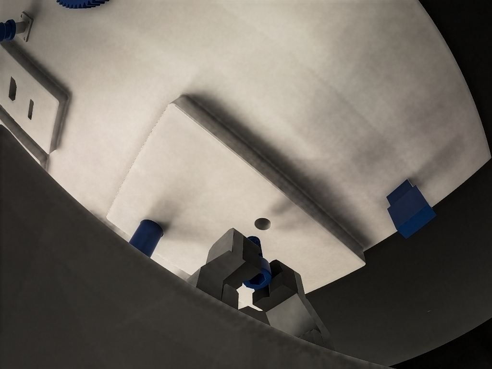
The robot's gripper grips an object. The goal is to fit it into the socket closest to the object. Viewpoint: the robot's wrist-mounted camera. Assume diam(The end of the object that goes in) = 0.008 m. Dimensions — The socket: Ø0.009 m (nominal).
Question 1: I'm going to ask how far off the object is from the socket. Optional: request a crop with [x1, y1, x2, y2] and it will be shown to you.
[200, 190, 300, 290]
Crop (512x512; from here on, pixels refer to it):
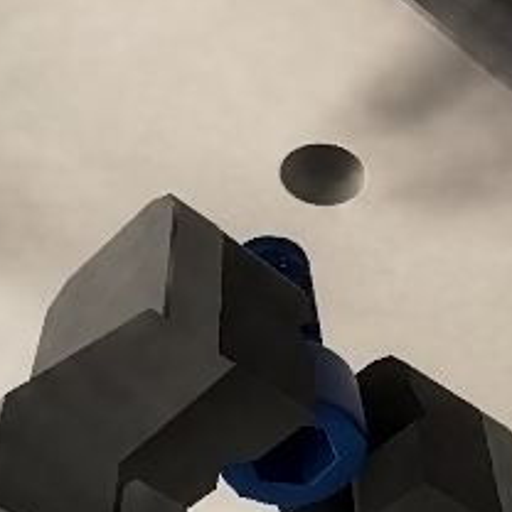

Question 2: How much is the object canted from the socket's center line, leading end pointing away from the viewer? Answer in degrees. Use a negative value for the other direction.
+15.6

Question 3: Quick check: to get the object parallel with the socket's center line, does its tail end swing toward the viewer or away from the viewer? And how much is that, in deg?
15.6 degrees away

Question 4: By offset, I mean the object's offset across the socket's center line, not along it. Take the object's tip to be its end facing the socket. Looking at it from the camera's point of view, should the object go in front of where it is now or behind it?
front

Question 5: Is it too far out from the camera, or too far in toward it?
Too far out from the camera, 2.3 mm.
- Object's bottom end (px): [268, 265]
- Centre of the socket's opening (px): [323, 175]
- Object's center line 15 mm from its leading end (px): [279, 356]
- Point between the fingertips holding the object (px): [287, 350]
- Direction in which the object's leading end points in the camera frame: [-0.04, -0.34, 0.94]
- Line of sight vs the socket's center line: 44.3 degrees
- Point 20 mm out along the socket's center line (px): [304, 321]
